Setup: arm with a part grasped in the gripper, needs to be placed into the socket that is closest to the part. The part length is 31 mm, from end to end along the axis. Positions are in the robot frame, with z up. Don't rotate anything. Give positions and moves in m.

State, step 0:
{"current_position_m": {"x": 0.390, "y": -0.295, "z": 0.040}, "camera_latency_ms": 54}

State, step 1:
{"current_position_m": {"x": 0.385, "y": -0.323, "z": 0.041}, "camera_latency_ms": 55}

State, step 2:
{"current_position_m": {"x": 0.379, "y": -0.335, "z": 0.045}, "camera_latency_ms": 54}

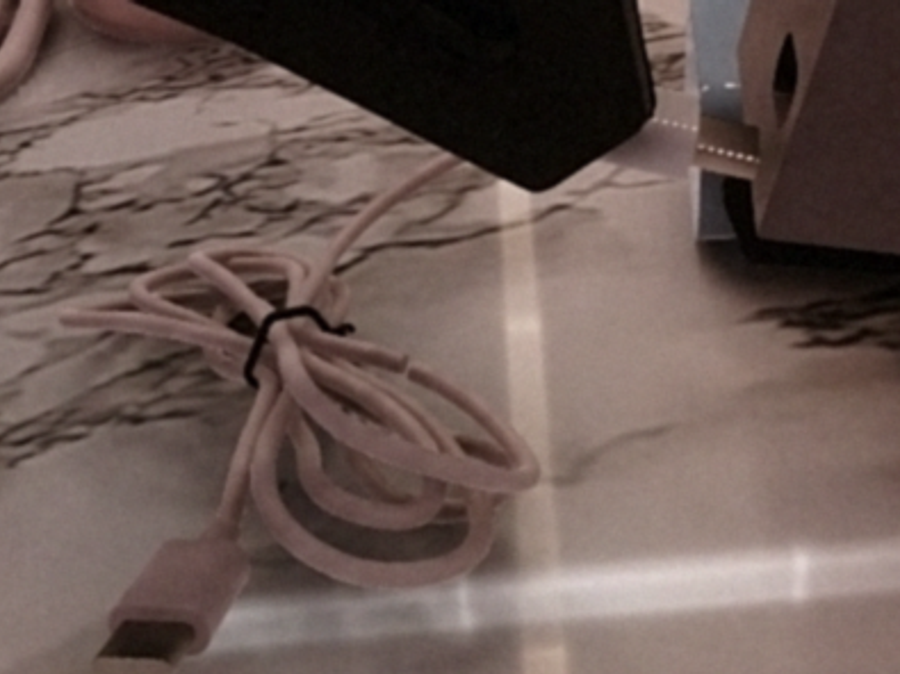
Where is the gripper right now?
{"x": 0.379, "y": -0.335, "z": 0.045}
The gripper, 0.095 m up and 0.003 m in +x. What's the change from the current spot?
{"x": 0.003, "y": 0.000, "z": 0.095}
